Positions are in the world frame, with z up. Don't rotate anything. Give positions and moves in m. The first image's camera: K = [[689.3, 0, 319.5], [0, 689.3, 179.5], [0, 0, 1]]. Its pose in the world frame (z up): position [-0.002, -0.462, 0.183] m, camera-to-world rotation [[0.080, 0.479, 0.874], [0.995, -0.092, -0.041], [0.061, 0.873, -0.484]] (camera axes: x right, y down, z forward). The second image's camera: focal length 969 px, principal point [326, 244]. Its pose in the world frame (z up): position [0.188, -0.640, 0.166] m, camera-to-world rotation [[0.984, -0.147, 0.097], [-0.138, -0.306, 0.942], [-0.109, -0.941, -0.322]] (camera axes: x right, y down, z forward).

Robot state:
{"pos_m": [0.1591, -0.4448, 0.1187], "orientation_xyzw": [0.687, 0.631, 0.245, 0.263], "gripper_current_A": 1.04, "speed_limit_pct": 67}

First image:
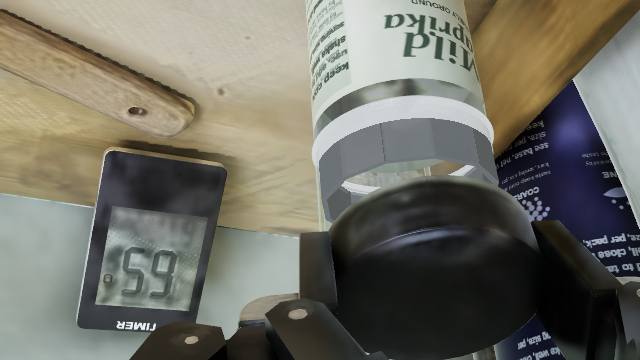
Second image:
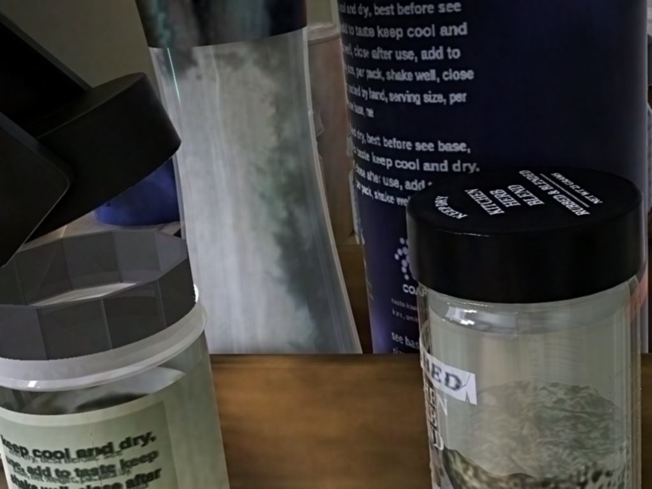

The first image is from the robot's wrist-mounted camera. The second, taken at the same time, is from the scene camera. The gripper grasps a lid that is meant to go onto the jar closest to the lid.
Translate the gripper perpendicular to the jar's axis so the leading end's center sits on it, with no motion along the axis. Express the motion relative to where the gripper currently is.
[-0.0001, -0.0024, 0.0000]
